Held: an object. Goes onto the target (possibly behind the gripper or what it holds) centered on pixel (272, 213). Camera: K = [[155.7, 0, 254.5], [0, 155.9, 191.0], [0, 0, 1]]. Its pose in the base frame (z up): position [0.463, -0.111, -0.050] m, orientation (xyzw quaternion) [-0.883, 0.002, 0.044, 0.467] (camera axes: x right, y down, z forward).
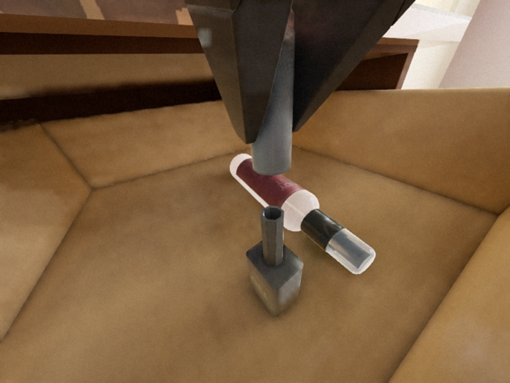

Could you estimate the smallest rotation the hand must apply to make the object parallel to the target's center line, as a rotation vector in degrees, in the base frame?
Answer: [1, 0, 0]
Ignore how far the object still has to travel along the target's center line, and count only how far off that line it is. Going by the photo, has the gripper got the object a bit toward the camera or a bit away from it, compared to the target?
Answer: A bit away from the camera, 3.3 mm.
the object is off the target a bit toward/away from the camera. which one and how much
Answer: away, 3.3 mm
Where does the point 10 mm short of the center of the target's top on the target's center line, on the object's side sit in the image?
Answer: (271, 198)
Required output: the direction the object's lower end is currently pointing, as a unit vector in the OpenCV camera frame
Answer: [0.09, 0.83, 0.55]
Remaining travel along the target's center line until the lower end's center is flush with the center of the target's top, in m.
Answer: 0.0254 m
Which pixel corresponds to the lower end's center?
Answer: (271, 166)
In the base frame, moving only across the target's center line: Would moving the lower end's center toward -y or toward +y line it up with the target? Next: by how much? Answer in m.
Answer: -y, 0.0033 m
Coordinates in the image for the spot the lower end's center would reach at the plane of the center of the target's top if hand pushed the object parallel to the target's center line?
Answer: (272, 209)
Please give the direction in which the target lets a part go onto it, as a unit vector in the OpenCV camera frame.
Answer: [0.08, 0.82, 0.56]
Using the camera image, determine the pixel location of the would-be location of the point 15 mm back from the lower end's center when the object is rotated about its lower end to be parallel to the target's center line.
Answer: (270, 132)
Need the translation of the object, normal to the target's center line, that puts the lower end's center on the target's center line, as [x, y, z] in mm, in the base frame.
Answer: [-0.3, -3.3, 0.0]
